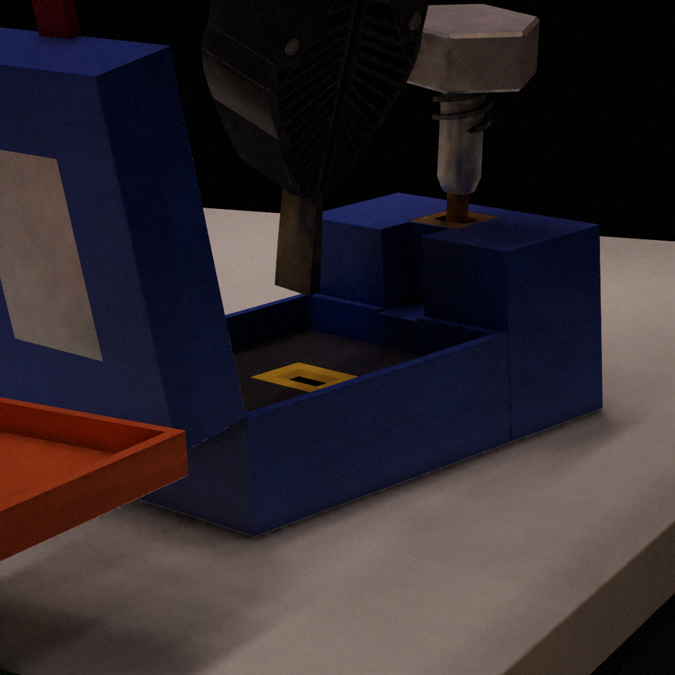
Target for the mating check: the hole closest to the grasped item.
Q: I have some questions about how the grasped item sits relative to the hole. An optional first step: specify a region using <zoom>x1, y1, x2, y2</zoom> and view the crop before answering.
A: <zoom>130, 200, 430, 500</zoom>
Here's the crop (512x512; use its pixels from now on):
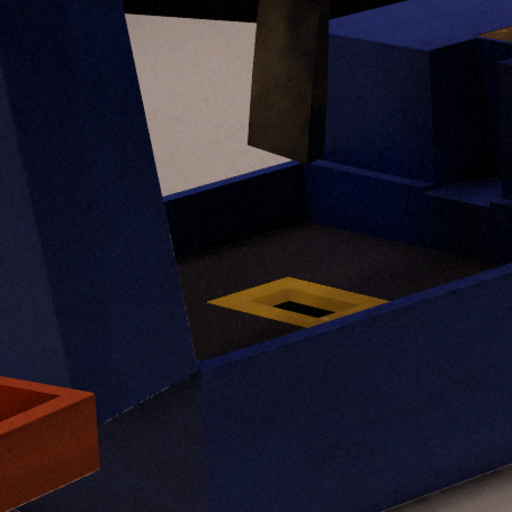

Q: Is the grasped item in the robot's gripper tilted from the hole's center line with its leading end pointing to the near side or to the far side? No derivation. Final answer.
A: far side

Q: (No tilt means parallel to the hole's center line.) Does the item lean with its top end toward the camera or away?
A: toward

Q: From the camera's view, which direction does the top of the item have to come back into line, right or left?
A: Left

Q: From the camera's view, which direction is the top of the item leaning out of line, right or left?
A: Right

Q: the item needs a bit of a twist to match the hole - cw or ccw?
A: cw
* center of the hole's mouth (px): (303, 302)
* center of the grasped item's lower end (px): (285, 151)
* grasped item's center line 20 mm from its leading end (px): (292, 27)
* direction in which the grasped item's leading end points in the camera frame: [-0.06, 0.92, 0.38]
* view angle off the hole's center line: 74 degrees
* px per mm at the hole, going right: 6.5
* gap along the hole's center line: 25 mm
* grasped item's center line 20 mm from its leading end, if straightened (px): (278, 23)
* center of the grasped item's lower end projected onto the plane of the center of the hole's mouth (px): (293, 305)
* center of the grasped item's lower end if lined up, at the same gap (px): (295, 148)
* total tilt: 9 degrees
